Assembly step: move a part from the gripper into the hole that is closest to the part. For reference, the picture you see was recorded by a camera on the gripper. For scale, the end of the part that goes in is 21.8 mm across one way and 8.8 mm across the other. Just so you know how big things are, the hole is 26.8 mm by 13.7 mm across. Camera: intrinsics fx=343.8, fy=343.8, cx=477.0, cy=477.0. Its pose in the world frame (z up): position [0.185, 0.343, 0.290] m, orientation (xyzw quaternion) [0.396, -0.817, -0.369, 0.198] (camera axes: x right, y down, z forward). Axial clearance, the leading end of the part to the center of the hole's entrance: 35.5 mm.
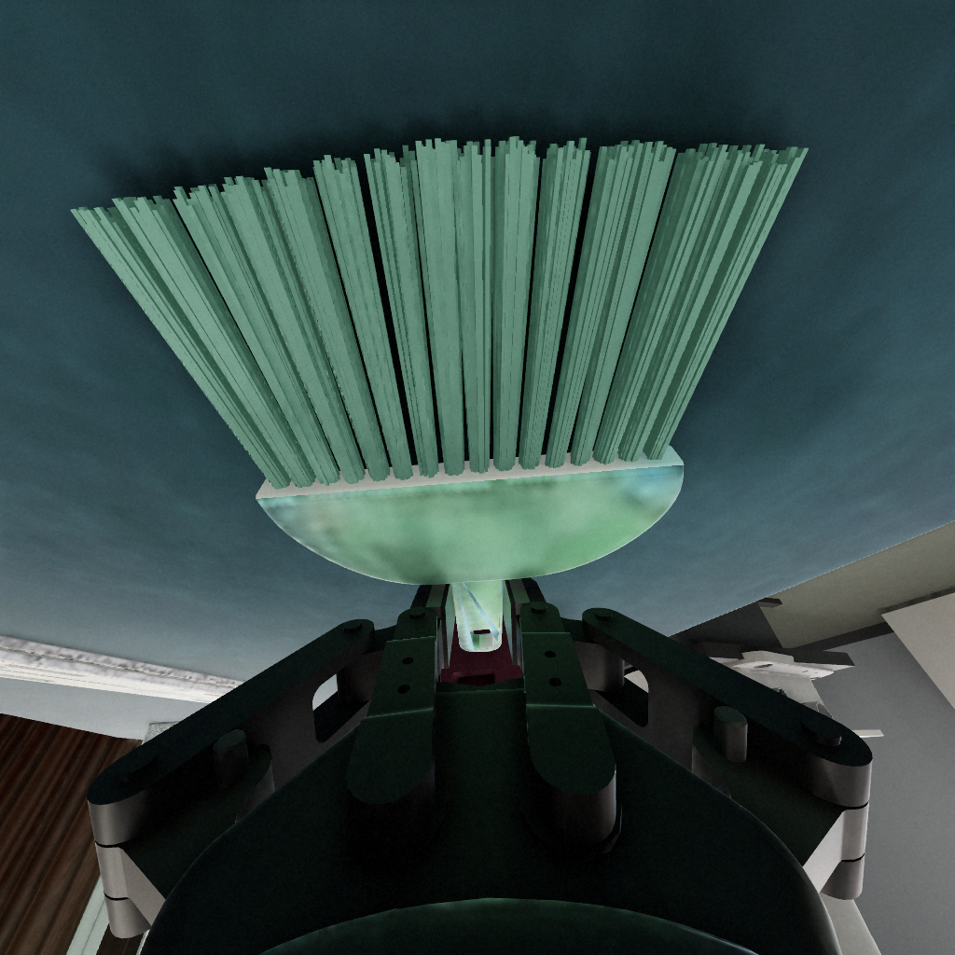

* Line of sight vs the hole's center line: 16 degrees
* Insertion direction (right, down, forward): [0.22, 0.63, 0.75]
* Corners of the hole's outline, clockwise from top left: (451,672), (493,668), (495,694), (451,698)
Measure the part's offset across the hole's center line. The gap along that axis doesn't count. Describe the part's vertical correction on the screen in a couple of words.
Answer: Move it down
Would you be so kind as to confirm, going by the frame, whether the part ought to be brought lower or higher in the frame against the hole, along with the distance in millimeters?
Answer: Lower, 12.3 mm
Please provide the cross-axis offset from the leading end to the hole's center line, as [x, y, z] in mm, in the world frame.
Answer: [5.6, 11.9, 11.9]
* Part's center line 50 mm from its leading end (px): (479,597)
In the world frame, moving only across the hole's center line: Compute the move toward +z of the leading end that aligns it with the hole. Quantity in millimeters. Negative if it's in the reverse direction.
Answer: 11.9
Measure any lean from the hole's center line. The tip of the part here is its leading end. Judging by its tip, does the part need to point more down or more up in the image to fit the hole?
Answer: up
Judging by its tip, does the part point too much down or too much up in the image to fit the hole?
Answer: down
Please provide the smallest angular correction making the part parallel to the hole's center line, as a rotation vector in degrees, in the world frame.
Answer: [-3, -7, 11]
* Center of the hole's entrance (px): (472,683)
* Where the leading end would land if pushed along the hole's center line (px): (493,659)
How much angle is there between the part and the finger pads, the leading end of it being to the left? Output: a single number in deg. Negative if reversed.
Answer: 0
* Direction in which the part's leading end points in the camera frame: [0.03, 0.74, 0.67]
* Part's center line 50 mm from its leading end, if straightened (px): (457,613)
